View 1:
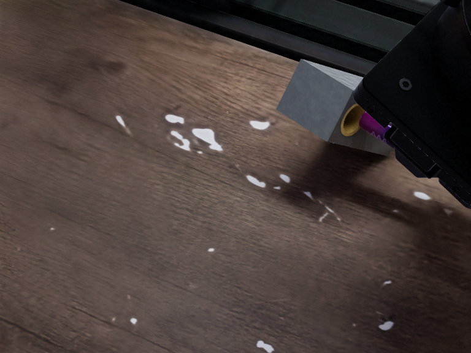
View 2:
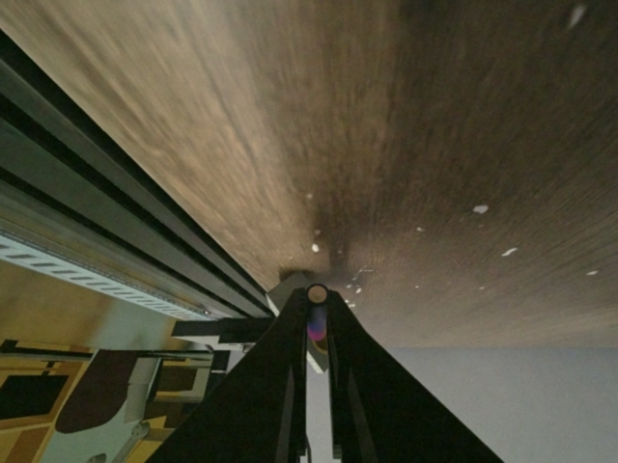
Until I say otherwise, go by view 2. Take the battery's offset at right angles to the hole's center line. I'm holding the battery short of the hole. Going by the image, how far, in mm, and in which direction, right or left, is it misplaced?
5.5 mm, left
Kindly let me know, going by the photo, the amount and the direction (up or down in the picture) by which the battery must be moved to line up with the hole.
Down, 2.6 mm
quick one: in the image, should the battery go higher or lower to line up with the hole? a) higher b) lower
b
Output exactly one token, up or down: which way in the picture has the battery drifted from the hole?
up
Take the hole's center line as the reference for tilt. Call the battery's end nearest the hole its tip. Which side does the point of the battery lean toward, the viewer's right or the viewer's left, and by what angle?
The viewer's right, 4.9°
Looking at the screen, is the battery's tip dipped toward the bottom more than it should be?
Yes
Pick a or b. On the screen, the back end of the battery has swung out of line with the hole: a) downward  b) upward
b
